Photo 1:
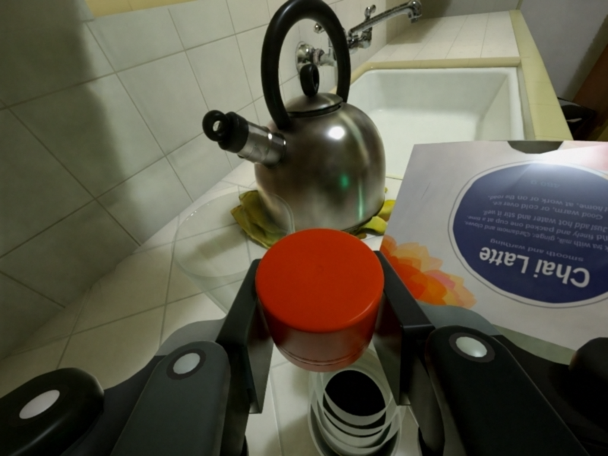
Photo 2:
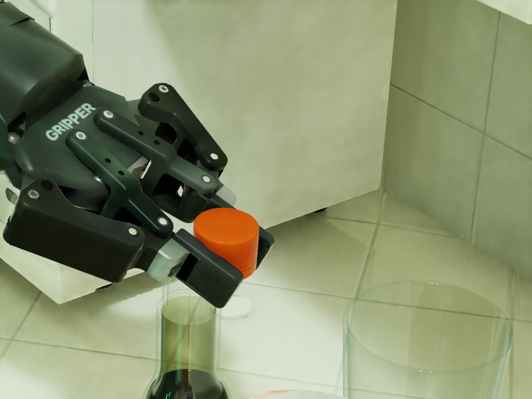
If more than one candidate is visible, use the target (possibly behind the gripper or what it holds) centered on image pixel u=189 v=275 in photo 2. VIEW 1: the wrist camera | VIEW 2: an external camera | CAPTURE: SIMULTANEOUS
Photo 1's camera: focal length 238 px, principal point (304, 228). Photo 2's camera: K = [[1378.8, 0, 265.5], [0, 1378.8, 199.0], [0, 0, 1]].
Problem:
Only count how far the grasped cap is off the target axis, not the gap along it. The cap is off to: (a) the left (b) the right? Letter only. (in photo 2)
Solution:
b
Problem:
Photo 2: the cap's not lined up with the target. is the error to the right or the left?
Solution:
to the right
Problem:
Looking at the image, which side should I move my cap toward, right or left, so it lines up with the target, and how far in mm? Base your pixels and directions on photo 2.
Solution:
Left, 16 mm
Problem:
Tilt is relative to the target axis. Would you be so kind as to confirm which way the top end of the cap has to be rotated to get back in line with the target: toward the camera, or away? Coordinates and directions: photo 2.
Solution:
Away
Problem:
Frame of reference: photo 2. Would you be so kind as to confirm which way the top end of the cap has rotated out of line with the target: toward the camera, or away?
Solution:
Toward
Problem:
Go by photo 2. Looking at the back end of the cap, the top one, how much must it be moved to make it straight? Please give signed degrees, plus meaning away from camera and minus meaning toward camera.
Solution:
+4°
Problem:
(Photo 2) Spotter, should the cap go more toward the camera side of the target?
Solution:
Yes
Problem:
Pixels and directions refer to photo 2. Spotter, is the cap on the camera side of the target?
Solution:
No
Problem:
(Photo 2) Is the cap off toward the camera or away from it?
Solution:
away
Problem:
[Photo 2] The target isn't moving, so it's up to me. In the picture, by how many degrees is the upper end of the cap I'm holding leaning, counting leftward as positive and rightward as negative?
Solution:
-2°
